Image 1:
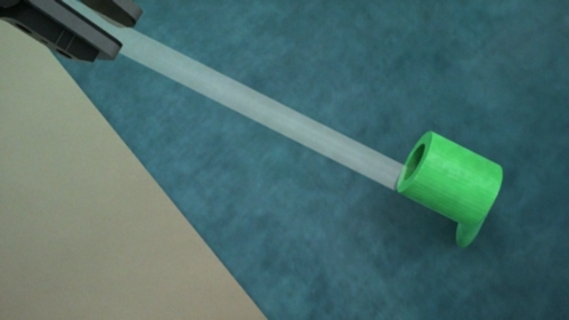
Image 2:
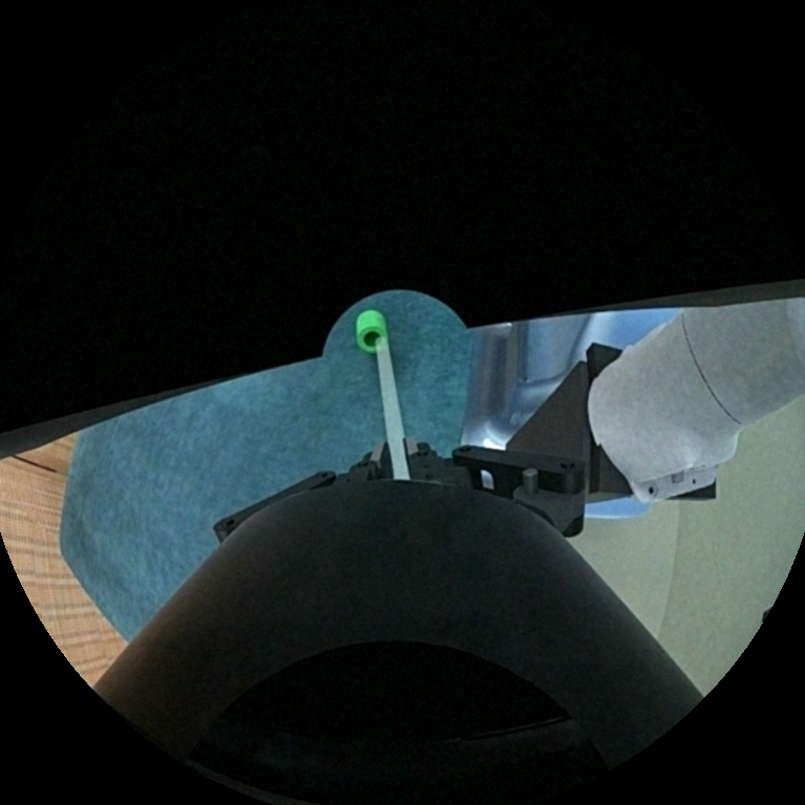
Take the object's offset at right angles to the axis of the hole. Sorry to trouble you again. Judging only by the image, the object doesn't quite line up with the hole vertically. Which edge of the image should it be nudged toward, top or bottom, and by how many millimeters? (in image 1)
Top, 8 mm

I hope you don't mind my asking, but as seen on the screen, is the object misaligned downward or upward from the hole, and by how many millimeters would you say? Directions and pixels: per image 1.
Downward, 8 mm
